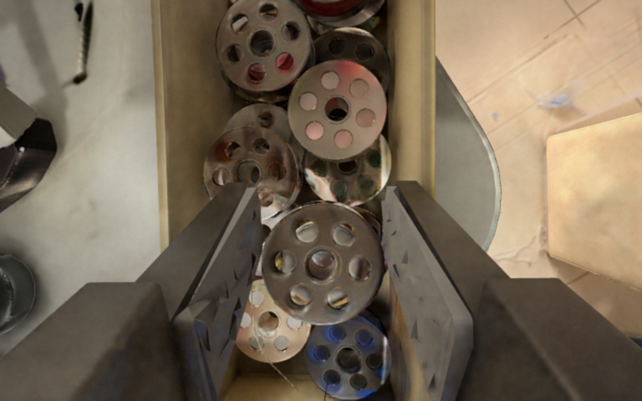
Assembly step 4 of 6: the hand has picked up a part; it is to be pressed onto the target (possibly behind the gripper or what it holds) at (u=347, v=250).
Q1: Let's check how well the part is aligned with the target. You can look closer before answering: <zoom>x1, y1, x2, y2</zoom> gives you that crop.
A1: <zoom>200, 130, 450, 380</zoom>
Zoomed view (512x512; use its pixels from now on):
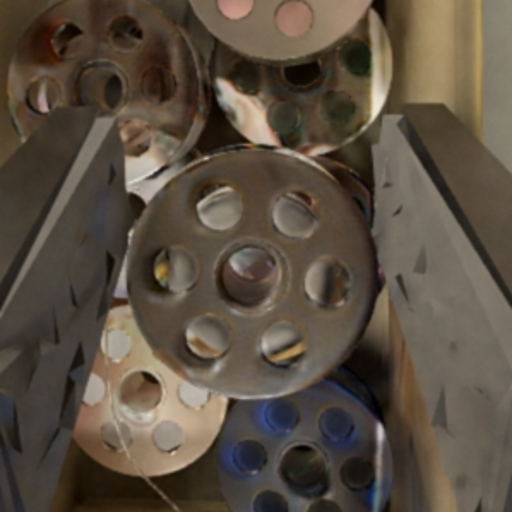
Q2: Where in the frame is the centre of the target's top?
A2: [301, 247]
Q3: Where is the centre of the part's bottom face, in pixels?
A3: [253, 253]
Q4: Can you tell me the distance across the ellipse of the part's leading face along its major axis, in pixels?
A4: 221 px
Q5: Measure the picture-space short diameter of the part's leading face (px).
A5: 216 px
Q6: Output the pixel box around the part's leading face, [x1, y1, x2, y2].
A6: [143, 143, 363, 361]
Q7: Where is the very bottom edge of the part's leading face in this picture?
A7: [253, 361]
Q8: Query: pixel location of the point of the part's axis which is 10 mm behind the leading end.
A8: [252, 274]
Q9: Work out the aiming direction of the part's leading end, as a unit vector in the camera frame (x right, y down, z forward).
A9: [0.02, -0.06, 1.00]
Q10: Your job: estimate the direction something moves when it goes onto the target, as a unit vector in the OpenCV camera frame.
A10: [0.08, -0.02, 1.00]
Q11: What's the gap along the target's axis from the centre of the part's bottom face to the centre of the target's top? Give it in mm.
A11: Hard to tell from nearly end-on: roughly 10 to 21 mm. A look from the side would help.
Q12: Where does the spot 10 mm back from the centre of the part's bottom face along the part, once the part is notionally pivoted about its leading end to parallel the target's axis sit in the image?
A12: [245, 271]
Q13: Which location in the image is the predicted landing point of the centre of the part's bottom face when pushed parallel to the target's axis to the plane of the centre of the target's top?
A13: [262, 230]
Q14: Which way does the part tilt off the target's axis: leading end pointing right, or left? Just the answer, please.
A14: Left
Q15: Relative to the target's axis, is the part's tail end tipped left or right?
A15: Right
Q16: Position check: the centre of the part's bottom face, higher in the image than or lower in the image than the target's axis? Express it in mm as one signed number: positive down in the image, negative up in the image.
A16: -2
